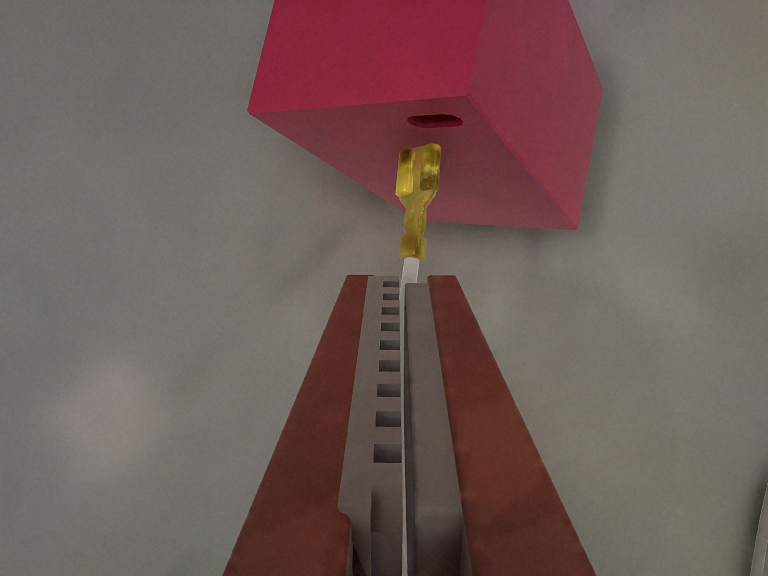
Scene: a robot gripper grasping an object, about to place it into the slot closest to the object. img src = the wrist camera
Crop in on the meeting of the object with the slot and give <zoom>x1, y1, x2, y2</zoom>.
<zoom>270, 30, 530, 290</zoom>
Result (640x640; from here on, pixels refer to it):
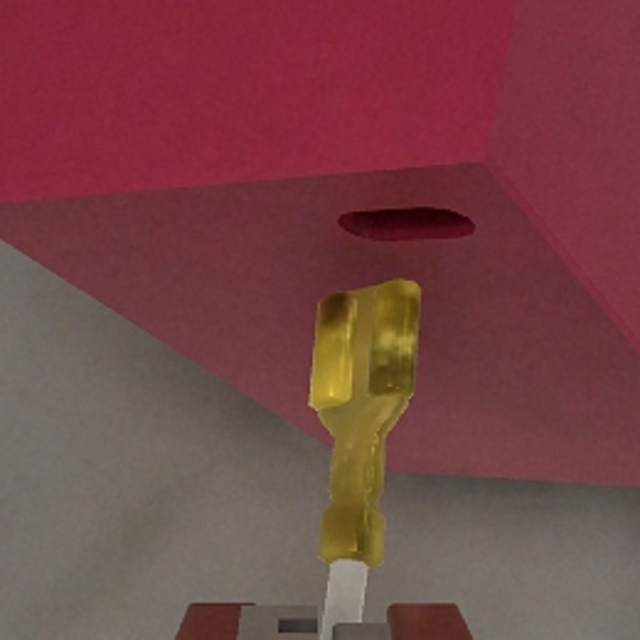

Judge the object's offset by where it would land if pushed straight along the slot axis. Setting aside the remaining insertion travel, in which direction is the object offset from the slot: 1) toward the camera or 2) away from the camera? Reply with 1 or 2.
2

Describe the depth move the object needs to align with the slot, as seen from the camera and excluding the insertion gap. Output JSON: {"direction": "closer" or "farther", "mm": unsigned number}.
{"direction": "closer", "mm": 6.6}

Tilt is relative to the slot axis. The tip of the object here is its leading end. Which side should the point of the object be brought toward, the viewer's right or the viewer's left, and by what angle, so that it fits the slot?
The viewer's right, 9.4°

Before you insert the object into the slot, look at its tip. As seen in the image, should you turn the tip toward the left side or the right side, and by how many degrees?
The right side, 9.4 degrees

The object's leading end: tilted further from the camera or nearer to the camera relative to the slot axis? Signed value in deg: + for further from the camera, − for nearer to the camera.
8.4

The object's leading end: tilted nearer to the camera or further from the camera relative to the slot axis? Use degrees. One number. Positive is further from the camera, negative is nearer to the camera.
8.4

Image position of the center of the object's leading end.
(368, 286)

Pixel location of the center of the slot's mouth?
(405, 224)

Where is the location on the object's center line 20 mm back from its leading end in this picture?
(359, 589)

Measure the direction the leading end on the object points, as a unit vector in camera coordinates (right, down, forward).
[0.05, -0.97, 0.24]

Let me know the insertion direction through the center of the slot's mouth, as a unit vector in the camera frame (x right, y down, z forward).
[0.21, -0.97, 0.10]

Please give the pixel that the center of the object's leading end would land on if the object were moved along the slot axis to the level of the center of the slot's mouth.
(373, 263)

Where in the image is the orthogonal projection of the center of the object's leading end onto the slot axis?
(399, 250)
